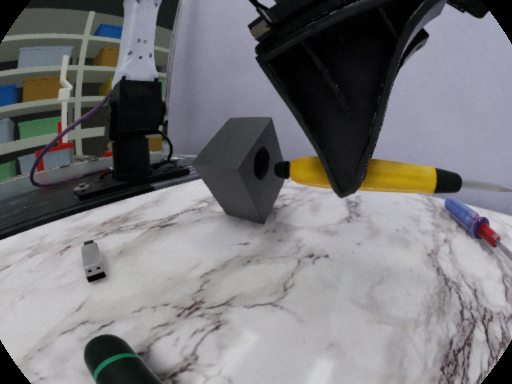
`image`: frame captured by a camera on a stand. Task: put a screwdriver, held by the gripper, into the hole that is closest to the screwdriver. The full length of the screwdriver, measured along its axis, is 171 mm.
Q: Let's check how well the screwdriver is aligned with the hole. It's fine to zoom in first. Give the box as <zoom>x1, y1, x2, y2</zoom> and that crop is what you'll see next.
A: <zoom>220, 110, 330, 220</zoom>
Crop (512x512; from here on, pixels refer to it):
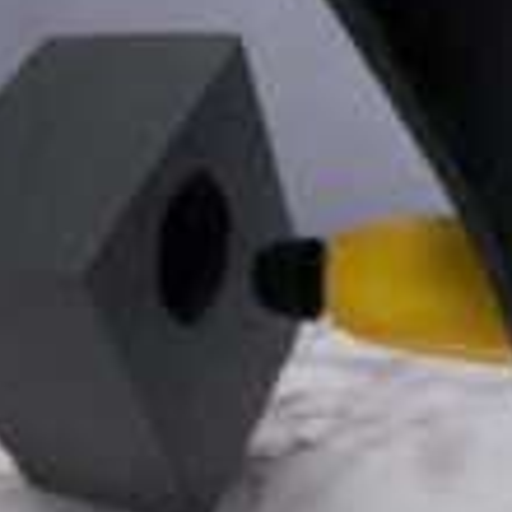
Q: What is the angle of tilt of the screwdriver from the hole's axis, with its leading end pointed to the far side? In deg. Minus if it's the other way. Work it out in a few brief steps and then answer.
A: If it were straight, the screwdriver would be seen about 67° from end-on
It's seen about 65° from end-on
Its rear end leans 67 - 65 = 2° to the near side, so its leading end points to the far side
Answer: 2
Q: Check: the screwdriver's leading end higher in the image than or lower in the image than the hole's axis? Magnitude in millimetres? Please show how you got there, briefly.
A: Leading end at [260, 277], hole at [196, 249]
Gap along the axis ≈ 10.6 mm
Pushed straight in, it lands at [196, 269]
Its miss has a component of 19.9 px toward the bottom of the picture
Scale that way ≈ 6.56 px/mm
Offset = 19.9 / 6.56 = 3.0 mm
Answer: 3.0 mm lower
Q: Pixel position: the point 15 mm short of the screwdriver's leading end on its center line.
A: [356, 281]
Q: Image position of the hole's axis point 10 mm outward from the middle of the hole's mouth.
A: [256, 256]
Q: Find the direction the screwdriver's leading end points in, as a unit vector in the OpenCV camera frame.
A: [-0.86, -0.08, 0.51]
